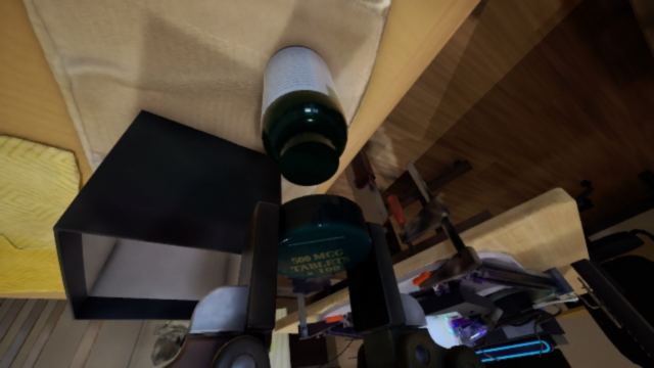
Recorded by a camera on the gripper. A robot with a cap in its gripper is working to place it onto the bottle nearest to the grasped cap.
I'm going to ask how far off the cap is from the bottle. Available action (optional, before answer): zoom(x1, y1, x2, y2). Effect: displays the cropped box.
zoom(240, 100, 410, 270)
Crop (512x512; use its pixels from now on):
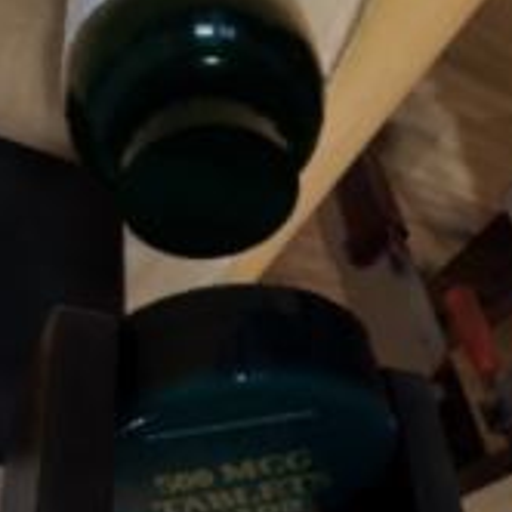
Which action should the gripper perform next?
Move the cap 1.1 mm right and 0.6 mm to the near side. Then guide it straight on.
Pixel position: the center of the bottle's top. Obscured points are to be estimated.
[210, 198]
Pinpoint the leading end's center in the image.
[227, 377]
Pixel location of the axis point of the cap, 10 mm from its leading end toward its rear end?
[236, 445]
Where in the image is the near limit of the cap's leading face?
[213, 281]
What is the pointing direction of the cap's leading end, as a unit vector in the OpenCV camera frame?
[-0.14, -0.72, 0.68]
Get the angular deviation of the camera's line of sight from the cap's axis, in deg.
57 degrees
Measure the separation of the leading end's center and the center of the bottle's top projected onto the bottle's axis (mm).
35.0 mm
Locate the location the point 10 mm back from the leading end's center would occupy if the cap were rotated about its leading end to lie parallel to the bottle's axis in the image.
[236, 445]
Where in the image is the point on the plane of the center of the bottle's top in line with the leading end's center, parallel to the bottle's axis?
[204, 201]
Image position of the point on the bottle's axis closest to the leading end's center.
[234, 374]
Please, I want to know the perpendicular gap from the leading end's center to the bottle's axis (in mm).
1.2 mm
